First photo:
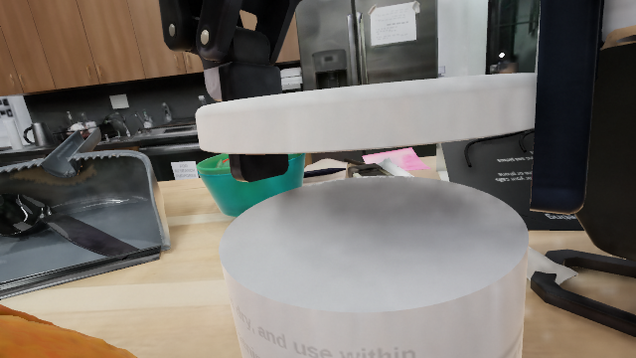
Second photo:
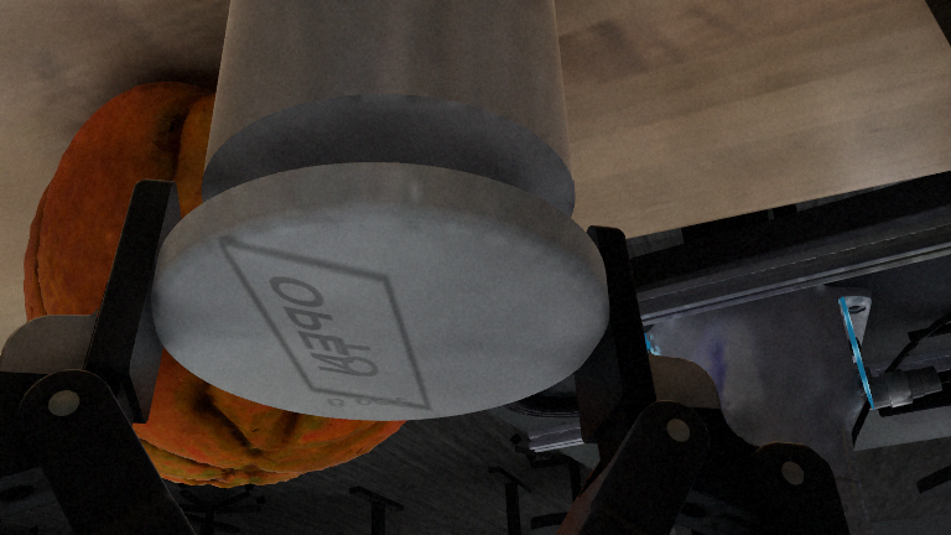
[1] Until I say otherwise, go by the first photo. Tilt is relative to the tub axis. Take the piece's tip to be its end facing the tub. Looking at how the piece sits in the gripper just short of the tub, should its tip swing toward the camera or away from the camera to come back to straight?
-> Its tip should swing 4° away from the camera.

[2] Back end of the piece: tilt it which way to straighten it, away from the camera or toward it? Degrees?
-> Toward the camera, 4°

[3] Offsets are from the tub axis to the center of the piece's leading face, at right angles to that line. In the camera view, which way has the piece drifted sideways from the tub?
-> To the right

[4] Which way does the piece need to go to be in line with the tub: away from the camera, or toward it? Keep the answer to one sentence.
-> It needs to go toward the camera.

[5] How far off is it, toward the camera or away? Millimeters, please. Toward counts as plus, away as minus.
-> -5.2 mm
